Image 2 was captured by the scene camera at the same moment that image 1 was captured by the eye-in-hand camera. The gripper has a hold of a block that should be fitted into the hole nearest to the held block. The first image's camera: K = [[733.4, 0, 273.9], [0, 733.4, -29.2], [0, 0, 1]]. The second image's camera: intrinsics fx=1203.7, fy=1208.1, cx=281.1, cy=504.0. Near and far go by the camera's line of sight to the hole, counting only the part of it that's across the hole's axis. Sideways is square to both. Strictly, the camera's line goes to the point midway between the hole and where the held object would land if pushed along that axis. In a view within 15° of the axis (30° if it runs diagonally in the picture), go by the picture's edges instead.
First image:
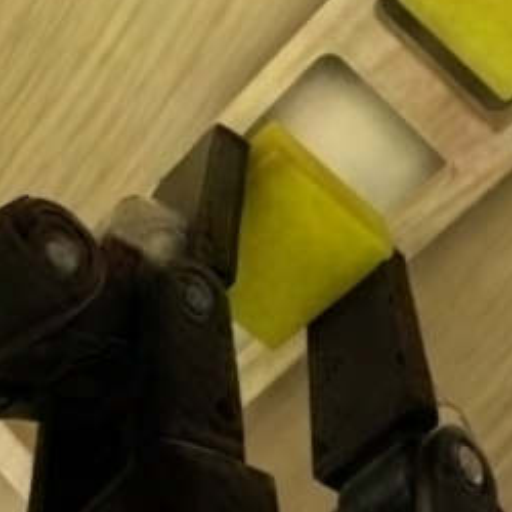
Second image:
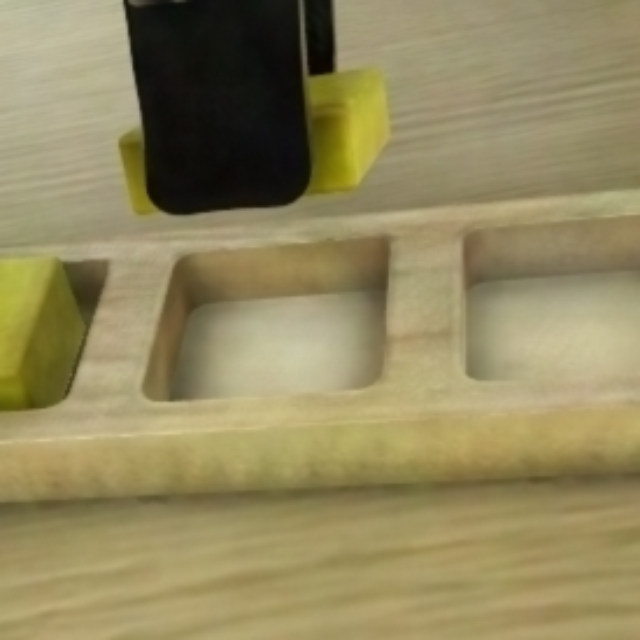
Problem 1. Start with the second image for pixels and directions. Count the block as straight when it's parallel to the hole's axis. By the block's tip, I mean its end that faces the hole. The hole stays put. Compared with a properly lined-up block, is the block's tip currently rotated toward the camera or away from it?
The tip is rotated 20° toward the camera.
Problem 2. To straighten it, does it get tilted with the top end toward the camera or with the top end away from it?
Top toward
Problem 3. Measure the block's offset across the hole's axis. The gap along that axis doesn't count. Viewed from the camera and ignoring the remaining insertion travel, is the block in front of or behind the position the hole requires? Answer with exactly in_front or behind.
in_front
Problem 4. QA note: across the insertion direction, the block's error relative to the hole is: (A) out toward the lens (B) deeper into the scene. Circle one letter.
A
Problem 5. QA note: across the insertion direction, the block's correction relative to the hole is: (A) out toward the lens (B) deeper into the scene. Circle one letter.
B
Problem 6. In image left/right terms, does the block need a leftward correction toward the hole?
Yes
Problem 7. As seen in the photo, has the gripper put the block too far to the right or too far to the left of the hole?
It has put it too far to the right.
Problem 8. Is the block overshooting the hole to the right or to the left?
right
